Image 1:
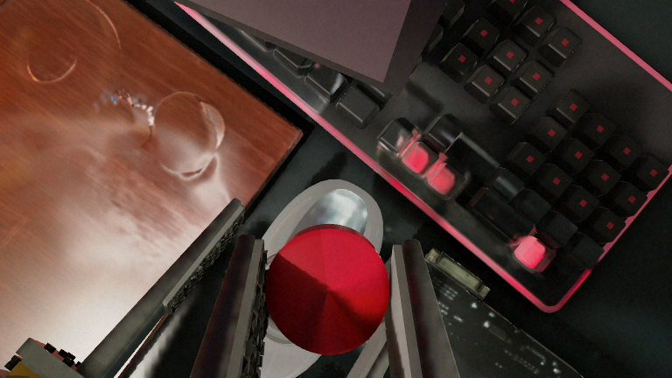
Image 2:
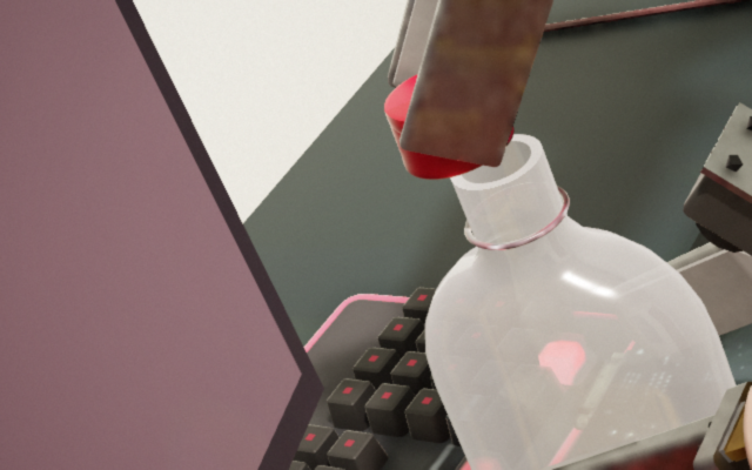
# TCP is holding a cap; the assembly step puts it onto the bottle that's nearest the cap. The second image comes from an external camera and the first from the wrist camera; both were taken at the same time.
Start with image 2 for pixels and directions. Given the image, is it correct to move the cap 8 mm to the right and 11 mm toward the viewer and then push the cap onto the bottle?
Yes. It's already straight, so go ahead.
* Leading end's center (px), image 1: [328, 280]
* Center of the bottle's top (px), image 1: [287, 308]
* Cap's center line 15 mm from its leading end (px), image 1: [327, 289]
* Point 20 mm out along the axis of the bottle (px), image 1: [279, 323]
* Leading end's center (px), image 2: [459, 146]
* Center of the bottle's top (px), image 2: [496, 161]
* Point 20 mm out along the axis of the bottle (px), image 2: [471, 97]
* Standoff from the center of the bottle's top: 2 mm
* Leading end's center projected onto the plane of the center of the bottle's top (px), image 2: [461, 153]
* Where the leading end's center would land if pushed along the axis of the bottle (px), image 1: [328, 279]
